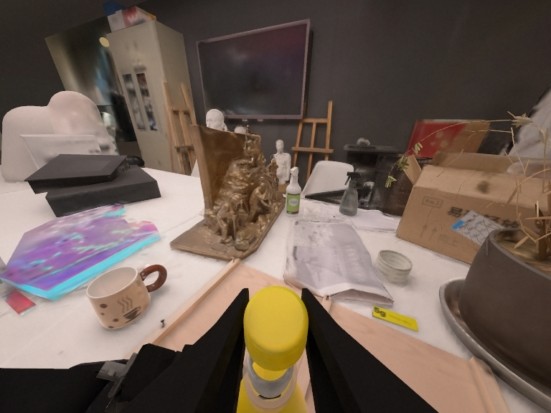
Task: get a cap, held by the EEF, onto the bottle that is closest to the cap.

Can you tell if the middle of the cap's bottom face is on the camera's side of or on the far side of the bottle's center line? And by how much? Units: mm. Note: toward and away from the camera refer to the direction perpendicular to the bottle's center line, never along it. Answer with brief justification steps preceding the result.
Leading end at (275, 331), bottle at (270, 355)
Gap along the axis ≈ 21.4 mm
Pushed straight on, it lands at (274, 355)
Its miss has a component of 0.1 px away from the camera
Scale that way ≈ 2.11 px/mm
Offset = 0.1 / 2.11 = 0.0 mm
Answer: 0.0 mm

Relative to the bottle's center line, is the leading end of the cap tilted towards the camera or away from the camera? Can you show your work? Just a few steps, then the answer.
If it were straight, the cap would be seen about 30° from end-on
It's seen about 23° from end-on
Its top leans 30 - 23 = 7° towards the camera, so its leading end points away from the camera
Answer: away

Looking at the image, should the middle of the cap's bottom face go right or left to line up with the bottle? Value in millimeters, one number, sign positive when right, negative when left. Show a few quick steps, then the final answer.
Leading end at (275, 331), bottle at (270, 355)
Gap along the axis ≈ 21.4 mm
Pushed straight on, it lands at (274, 355)
Its miss has a component of 4.5 px right
Scale that way ≈ 1.78 px/mm
Offset = 4.5 / 1.78 = 2.5 mm
Answer: -2.5

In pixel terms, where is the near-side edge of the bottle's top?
(269, 385)

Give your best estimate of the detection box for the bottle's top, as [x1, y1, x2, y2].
[247, 331, 292, 385]

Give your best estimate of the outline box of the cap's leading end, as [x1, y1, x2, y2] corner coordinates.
[244, 302, 306, 372]

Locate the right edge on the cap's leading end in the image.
(306, 332)

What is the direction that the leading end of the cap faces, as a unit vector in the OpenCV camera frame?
[-0.01, 0.85, 0.53]

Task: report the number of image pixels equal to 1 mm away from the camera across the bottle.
2.1

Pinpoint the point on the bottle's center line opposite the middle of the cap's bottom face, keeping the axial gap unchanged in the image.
(270, 331)

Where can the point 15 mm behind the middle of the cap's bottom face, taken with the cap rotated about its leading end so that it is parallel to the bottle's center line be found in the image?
(276, 312)

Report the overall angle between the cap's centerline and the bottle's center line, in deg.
7 degrees
